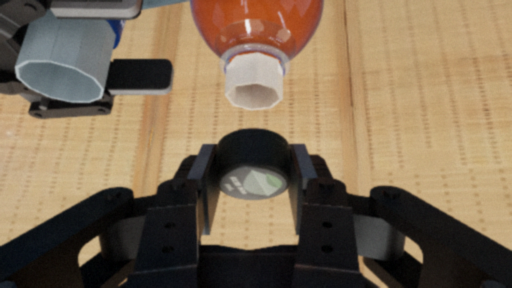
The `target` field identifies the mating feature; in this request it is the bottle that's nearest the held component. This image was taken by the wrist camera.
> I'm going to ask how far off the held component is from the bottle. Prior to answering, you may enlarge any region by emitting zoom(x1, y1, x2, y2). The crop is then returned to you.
zoom(170, 40, 350, 220)
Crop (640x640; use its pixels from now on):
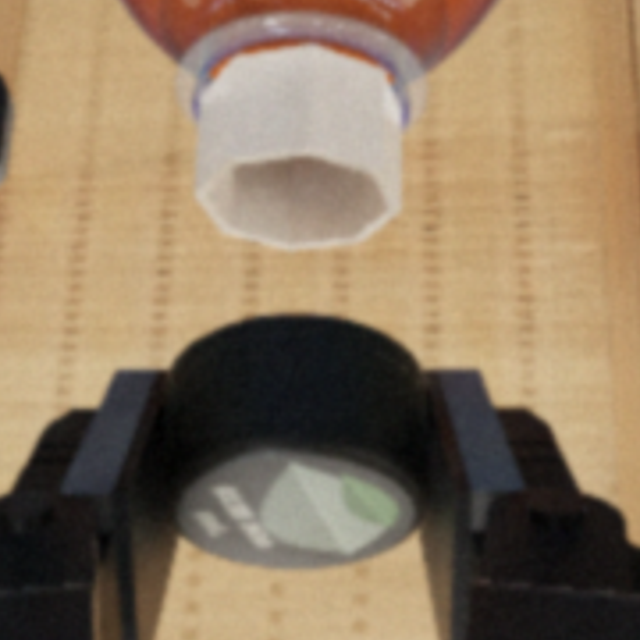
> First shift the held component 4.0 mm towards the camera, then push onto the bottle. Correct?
Not yet. Swing the held component's rear end 12 degrees away from the camera, pivoting on its leading end. Then make that move, and guide it straight on.
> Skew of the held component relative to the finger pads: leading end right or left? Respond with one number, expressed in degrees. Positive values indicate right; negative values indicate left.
0
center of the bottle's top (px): (299, 203)
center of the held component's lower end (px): (296, 388)
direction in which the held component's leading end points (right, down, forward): [-0.01, -0.83, 0.56]
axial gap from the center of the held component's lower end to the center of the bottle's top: 22.6 mm
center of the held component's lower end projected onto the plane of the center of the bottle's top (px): (301, 219)
